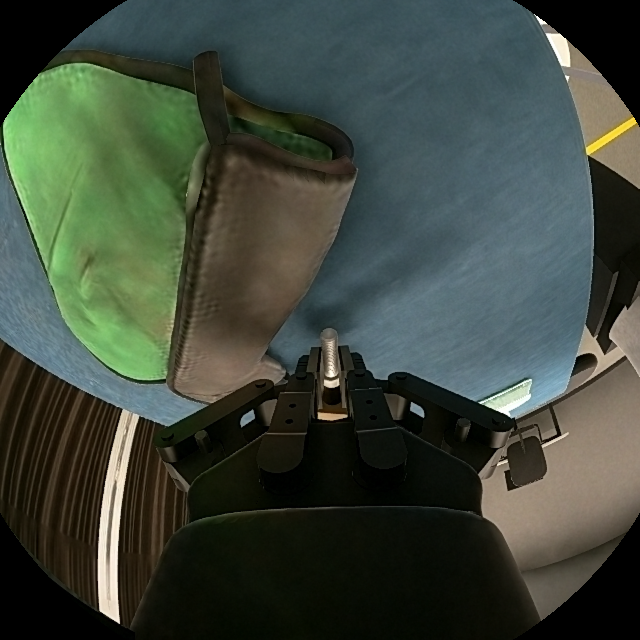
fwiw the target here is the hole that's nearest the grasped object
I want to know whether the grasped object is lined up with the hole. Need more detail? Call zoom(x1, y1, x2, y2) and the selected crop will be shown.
zoom(250, 300, 380, 430)
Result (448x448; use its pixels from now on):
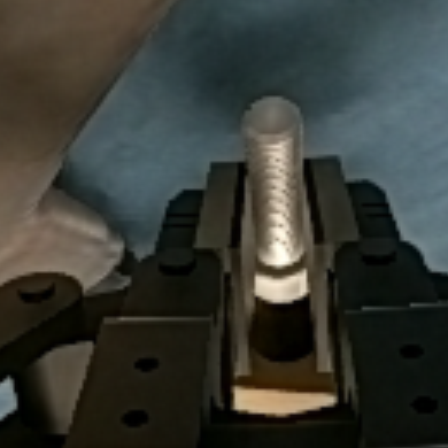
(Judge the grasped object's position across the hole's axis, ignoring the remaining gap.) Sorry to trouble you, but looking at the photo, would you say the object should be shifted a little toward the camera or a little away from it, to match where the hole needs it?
toward
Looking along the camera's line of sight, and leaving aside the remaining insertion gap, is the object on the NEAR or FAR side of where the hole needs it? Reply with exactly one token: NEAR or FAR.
FAR
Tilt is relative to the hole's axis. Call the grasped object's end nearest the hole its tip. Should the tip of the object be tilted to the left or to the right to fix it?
The tip should be tilted to the right.
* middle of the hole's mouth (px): [285, 323]
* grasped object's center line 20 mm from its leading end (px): [277, 217]
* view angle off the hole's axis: 25°
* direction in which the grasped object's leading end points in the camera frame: [0.06, 0.68, 0.73]
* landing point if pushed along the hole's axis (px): [282, 275]
